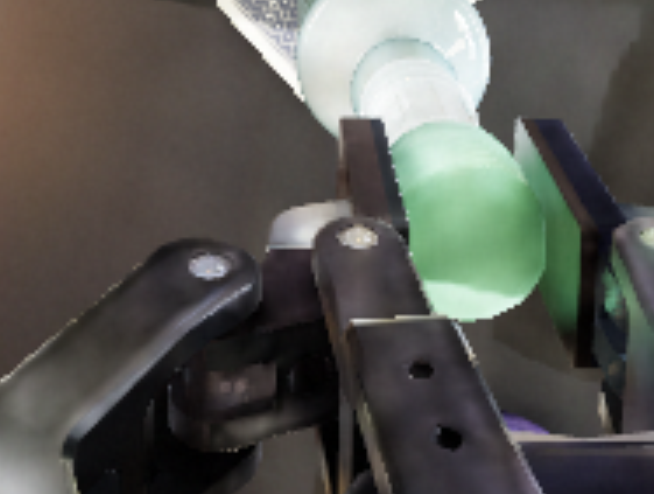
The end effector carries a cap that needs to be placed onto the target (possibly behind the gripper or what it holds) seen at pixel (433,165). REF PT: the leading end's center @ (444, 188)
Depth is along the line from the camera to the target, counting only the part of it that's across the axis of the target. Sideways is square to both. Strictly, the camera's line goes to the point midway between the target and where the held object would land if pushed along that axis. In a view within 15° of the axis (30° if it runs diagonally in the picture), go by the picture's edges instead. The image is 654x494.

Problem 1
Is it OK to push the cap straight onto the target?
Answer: No. Tilt the cap's back end 3 deg farther from the camera, pivoting on its leading end. Move the cap 2.0 mm farther from the camera. Then push it straight on.
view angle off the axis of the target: 25 deg
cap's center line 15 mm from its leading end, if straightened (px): (460, 229)
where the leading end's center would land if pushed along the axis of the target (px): (431, 155)
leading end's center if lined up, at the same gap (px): (446, 199)
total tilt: 3 deg
